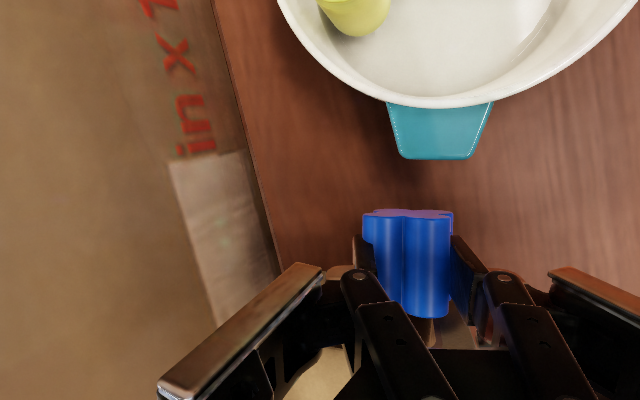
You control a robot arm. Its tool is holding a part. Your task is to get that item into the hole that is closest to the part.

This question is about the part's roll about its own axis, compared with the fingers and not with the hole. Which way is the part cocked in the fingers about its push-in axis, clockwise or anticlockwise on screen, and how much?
clockwise, 19.4°

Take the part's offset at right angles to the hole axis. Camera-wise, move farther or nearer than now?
Nearer

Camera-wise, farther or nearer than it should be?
Farther

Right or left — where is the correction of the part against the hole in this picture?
Left

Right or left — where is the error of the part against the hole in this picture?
Right

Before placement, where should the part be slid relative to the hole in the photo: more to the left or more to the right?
It should be slid more to the left.

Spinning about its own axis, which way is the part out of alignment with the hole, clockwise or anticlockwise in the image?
It's out clockwise.

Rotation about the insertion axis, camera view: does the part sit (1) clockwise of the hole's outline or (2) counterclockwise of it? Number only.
1

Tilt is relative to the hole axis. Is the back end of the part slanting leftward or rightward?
It slants leftward.

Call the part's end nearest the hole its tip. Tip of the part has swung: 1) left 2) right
2

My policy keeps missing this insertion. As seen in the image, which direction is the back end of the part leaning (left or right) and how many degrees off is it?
Left, 5.2 degrees

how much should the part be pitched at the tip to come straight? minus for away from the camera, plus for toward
-8.0°

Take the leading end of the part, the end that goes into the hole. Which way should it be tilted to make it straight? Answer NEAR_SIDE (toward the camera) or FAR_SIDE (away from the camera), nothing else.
FAR_SIDE
